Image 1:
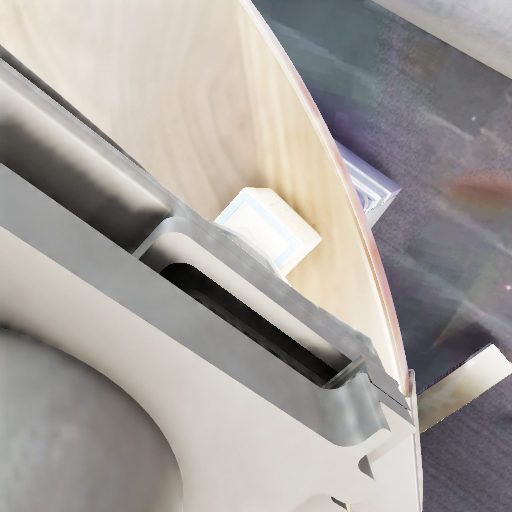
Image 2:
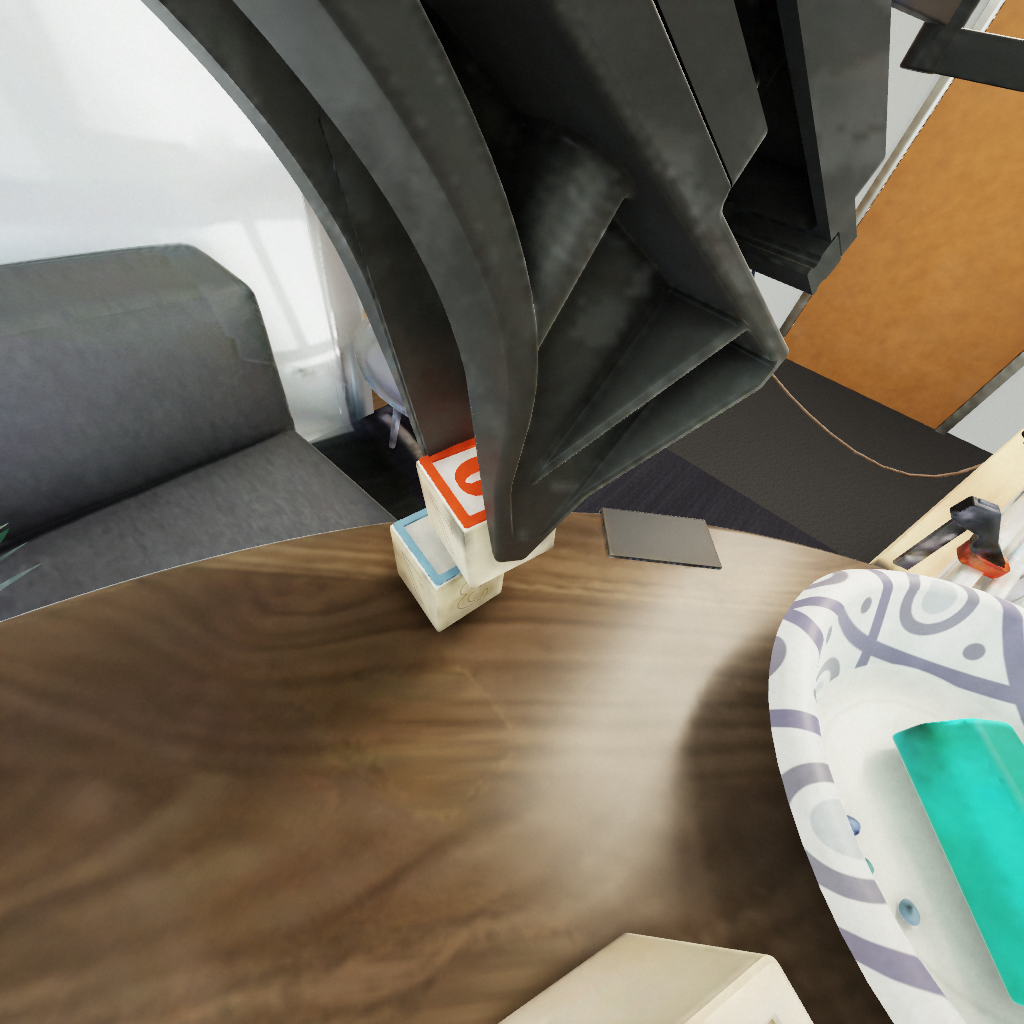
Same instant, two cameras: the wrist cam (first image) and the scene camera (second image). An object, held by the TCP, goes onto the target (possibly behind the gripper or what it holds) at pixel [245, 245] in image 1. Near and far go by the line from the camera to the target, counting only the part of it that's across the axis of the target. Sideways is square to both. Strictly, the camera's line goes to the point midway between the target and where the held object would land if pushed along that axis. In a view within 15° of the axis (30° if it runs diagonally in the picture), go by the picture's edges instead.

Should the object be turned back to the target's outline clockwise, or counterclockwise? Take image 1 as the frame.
counterclockwise
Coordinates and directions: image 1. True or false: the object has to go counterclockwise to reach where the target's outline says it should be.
True.
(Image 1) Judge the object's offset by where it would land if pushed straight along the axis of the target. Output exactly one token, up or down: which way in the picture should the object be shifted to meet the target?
up
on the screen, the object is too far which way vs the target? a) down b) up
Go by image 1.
a
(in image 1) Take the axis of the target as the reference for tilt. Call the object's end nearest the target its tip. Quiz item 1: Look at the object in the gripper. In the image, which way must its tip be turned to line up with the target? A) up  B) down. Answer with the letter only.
A
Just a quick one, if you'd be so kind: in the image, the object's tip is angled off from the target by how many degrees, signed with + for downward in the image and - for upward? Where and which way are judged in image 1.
+6°
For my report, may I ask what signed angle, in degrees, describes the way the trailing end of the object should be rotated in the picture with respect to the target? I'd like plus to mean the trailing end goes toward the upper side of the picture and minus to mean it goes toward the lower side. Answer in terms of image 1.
-6°
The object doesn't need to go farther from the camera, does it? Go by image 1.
No, it doesn't.
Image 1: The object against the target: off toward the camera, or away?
away
